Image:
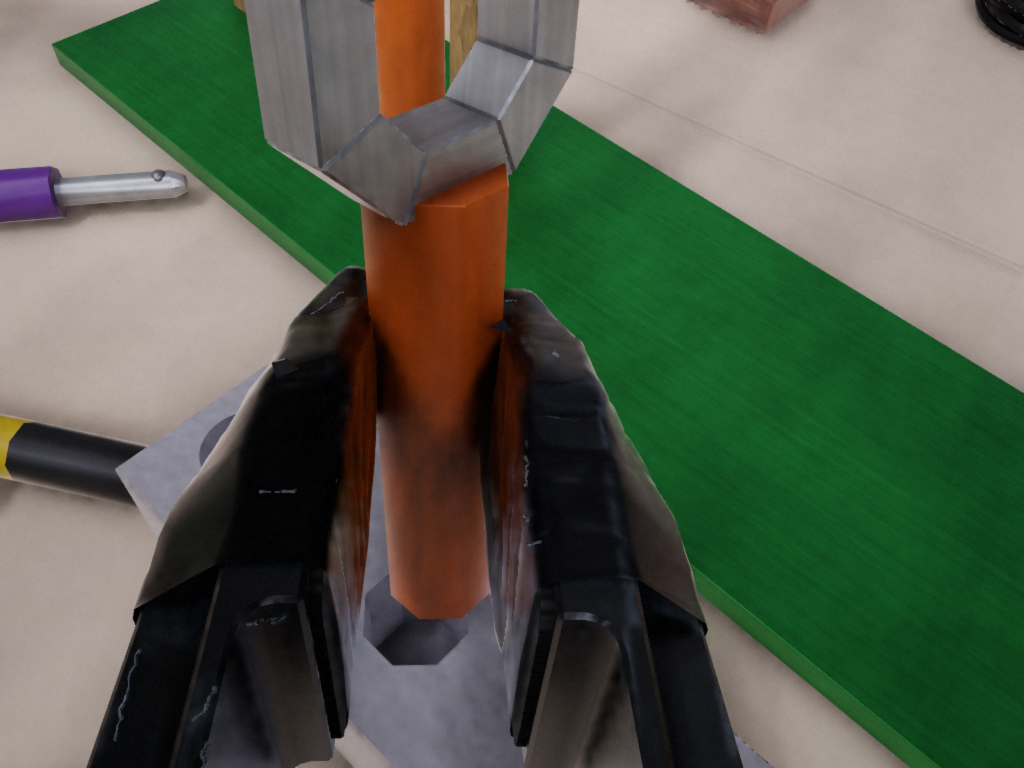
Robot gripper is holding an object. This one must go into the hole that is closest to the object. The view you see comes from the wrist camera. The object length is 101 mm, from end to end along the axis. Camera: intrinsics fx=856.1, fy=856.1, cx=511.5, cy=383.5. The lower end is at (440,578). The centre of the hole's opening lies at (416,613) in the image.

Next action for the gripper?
Tilt the object's top 13° closer to the camera, pivoting on its lower end. Shift the object 4.3 mm left and 1.9 mm farther from the camera. Then push it straight in.
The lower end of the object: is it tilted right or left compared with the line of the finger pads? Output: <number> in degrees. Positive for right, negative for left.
2
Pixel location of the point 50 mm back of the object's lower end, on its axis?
(437,318)
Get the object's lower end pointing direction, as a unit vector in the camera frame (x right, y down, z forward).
[-0.05, 0.76, 0.65]
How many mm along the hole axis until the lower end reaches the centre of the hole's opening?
18.2 mm
